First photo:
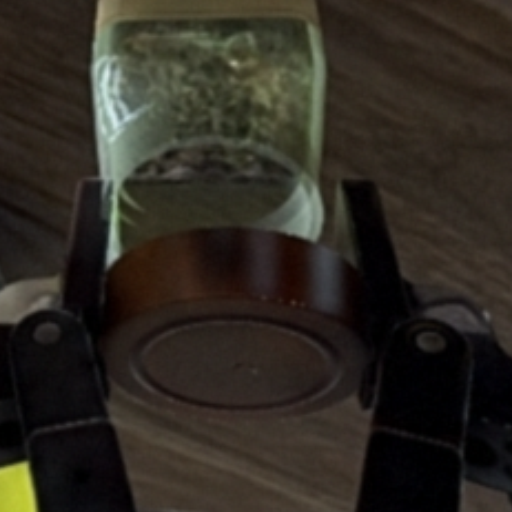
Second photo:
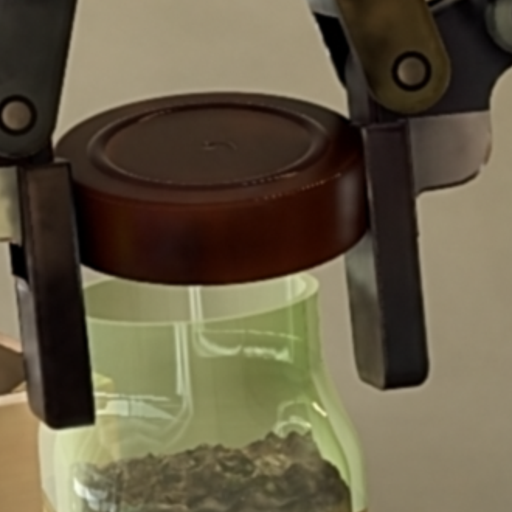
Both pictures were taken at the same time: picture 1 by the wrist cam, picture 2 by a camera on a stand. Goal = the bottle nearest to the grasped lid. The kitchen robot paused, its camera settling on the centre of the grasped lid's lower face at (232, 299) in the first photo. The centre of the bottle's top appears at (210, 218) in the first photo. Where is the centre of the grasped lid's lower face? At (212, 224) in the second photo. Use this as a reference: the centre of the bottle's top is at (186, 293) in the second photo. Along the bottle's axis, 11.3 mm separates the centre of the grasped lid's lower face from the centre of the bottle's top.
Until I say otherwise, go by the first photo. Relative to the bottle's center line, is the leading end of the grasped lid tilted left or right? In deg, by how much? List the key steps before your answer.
Leading end at (232, 299)
10 mm back along its center line: (233, 354)
If it were straight, that would be at (234, 347)
The difference has a component of 1.0 px left
At about 6.21 px/mm, that's 1.0 / 6.21 = 0.2 mm
Its tail end leans asin(0.2 / 10) = 1° that way, so its leading end points right
Final answer: Right, 1 deg
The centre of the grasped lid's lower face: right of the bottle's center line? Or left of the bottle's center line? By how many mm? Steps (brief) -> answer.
Leading end at (232, 299), bottle at (210, 218)
Gap along the axis ≈ 11.3 mm
Pushed straight on, it lands at (229, 249)
Its miss has a component of 17.8 px right
Scale that way ≈ 5.72 px/mm
Offset = 17.8 / 5.72 = 3.1 mm
Final answer: Right, 3.1 mm
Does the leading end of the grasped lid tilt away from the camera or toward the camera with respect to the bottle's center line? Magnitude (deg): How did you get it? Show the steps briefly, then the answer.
Leading end at (232, 299)
10 mm back along its center line: (233, 354)
If it were straight, that would be at (234, 347)
The difference has a component of 7.1 px away from the camera
At about 3.88 px/mm, that's 7.1 / 3.88 = 1.8 mm
Its tail end leans asin(1.8 / 10) = 10° that way, so its leading end points toward the camera
Final answer: Toward, 10 deg
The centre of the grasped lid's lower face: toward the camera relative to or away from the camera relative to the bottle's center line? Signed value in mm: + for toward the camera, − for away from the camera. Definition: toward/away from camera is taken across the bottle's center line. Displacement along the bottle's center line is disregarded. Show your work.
The first photo: leading end at (232, 299), bottle at (210, 218)
The second photo: leading end at (212, 224), bottle at (186, 293)
Let g be the gap along the axis, d the offset away from the first photo's camera, and s the offset to the right in the first photo
s ≈ 3.1 mm
In the first photo it looks 13.5 mm out along the axis: 0.72 g + 0.7 d - 0.01 s = 13.5
In the second photo it looks 9.5 mm out along the axis: 0.98 g - 0.22 d + 0.04 s = 9.5
Solving: g = 11.3 mm, d = 7.7 mm
Final answer: -7.7
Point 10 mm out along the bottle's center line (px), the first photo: (212, 262)
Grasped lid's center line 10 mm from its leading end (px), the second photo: (208, 159)
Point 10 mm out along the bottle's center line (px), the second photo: (181, 226)
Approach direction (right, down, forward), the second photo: [0.07, 0.98, 0.20]
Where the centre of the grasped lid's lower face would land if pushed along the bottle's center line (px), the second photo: (218, 302)
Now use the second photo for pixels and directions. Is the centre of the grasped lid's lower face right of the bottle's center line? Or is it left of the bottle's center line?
Right
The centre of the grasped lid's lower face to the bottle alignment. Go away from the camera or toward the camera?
Away
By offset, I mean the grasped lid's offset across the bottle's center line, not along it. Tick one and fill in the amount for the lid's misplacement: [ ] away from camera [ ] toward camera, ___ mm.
Toward camera, 7.1 mm
